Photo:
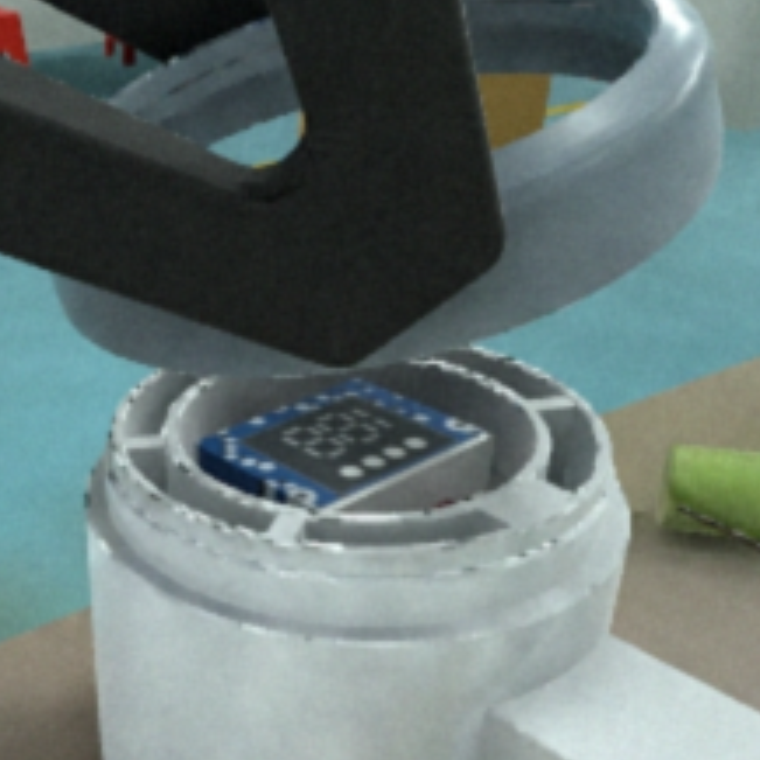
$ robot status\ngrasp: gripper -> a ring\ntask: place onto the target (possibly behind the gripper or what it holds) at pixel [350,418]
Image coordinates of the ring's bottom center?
x=360, y=200

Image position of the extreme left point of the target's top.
x=112, y=407

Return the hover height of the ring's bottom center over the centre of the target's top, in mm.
23.1

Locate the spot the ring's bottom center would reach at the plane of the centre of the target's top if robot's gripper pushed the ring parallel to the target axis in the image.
x=344, y=421

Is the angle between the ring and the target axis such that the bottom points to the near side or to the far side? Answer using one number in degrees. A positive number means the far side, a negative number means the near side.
9

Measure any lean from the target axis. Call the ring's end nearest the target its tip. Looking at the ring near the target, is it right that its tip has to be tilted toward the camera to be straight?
Yes

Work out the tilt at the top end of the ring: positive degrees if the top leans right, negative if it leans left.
-12°
